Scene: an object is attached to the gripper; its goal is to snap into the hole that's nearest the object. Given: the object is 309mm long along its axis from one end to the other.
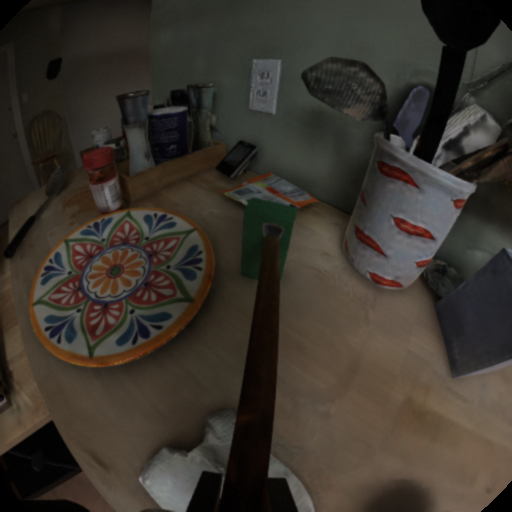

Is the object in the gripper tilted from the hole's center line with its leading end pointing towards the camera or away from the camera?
away
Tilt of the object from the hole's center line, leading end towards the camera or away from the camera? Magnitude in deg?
away, 13°
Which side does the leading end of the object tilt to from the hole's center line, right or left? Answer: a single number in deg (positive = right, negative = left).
-8
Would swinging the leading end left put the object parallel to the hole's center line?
no
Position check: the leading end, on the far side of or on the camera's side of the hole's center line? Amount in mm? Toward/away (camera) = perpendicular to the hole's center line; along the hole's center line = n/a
far side, 1.8 mm
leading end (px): (271, 241)
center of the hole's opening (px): (272, 231)
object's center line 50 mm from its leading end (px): (269, 271)
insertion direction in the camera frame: [0.29, -0.64, 0.71]
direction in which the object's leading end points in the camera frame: [0.09, -0.53, 0.84]
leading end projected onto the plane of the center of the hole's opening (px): (274, 233)
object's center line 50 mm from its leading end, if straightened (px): (256, 278)
